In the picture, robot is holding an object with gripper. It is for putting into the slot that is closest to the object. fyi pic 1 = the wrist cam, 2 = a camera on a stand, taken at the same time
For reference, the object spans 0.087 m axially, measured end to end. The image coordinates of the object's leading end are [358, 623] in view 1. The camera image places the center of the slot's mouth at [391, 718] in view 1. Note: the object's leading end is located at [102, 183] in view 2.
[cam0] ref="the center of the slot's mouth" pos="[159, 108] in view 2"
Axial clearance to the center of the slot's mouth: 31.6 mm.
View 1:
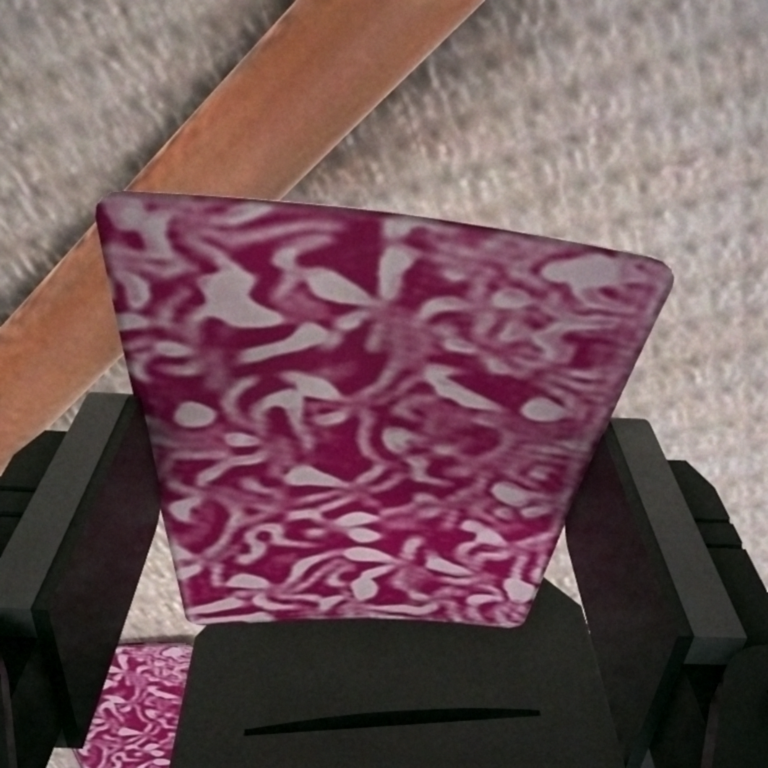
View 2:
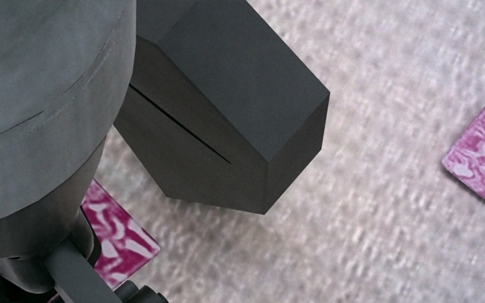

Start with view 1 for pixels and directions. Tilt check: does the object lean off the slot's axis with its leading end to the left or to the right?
left
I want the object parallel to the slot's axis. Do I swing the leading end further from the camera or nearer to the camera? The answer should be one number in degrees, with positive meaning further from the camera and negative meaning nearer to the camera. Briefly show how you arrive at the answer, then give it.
Leading end at [358, 623]
50 mm back along its center line: [368, 445]
If it were straight, that would be at [324, 385]
The difference has a component of 54.0 px nearer to the camera
At about 4.16 px/mm, that's 54.0 / 4.16 = 13.0 mm
Its rear end leans asin(13.0 / 50) = 15° that way, so its leading end points further from the camera
Answer: -15
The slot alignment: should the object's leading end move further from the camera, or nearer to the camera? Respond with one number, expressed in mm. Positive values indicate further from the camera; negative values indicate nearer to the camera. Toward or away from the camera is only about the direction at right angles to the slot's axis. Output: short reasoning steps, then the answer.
View 1: leading end at [358, 623], slot at [391, 718]
View 2: leading end at [102, 183], slot at [159, 108]
Let g be the gap along the axis, d the offset away from view 1's camera, and s the offset to the right in view 1
s ≈ -3.6 mm
In view 1 it looks 16.1 mm out along the axis: 0.58 g + 0.82 d + 0.01 s = 16.1
In view 2 it looks 29.4 mm out along the axis: 0.96 g + 0.25 d + 0.09 s = 29.4
Solving: g = 31.7 mm, d = -2.7 mm
Answer: +2.7
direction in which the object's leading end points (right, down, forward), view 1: [-0.05, 0.68, 0.73]
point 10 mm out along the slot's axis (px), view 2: [139, 131]
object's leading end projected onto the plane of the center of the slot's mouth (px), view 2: [167, 111]
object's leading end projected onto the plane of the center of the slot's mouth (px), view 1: [374, 732]
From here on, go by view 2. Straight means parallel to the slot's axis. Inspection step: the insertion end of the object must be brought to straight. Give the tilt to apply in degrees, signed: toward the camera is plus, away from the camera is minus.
12°
